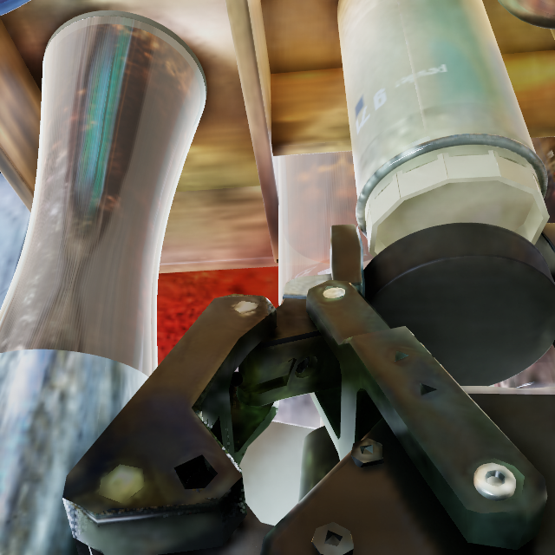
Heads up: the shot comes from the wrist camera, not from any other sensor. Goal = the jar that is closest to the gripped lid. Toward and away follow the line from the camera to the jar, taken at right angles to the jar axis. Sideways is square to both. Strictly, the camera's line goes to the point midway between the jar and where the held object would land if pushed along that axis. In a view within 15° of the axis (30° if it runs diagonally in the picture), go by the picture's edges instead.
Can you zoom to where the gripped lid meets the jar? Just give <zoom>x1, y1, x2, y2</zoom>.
<zoom>245, 140, 555, 450</zoom>
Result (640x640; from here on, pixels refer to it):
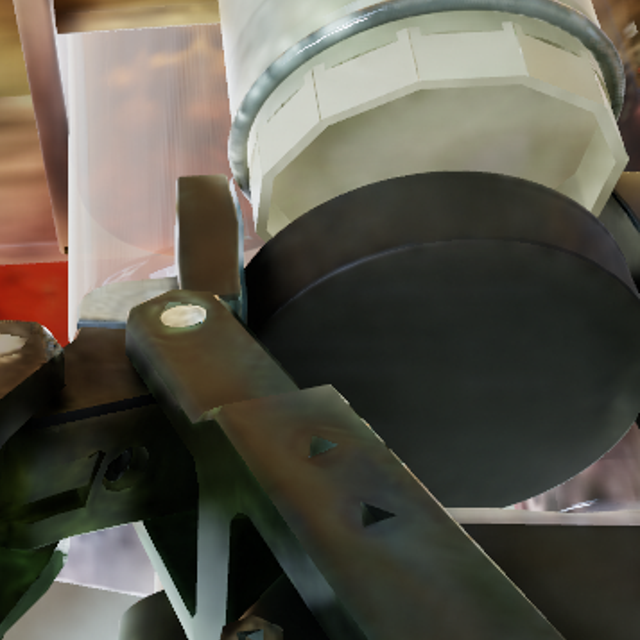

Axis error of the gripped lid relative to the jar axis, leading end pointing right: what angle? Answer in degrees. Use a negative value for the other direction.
-2

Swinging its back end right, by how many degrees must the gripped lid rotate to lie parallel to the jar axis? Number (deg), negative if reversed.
-2

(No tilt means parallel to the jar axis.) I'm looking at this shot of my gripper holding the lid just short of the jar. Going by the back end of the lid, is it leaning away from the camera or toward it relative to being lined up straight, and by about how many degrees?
Toward the camera, 15°

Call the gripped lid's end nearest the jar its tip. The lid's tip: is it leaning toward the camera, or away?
away

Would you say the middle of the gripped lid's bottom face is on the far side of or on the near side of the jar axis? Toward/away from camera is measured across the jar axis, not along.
Far side

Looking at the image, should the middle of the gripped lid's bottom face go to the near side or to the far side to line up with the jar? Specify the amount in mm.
Near side, 11.9 mm

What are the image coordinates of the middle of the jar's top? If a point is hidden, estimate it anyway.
(434, 197)

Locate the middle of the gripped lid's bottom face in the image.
(419, 328)

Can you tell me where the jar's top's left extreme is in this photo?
(257, 234)

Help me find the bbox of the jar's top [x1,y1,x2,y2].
[256, 77, 626, 291]

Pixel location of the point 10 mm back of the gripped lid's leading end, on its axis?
(434, 386)

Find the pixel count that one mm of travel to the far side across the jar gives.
4.7

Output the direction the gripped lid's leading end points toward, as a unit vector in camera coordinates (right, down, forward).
[0.04, -0.67, 0.74]

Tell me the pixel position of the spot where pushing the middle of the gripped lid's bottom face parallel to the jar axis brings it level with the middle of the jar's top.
(405, 256)

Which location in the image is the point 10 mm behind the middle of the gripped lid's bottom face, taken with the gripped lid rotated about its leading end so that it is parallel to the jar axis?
(433, 399)
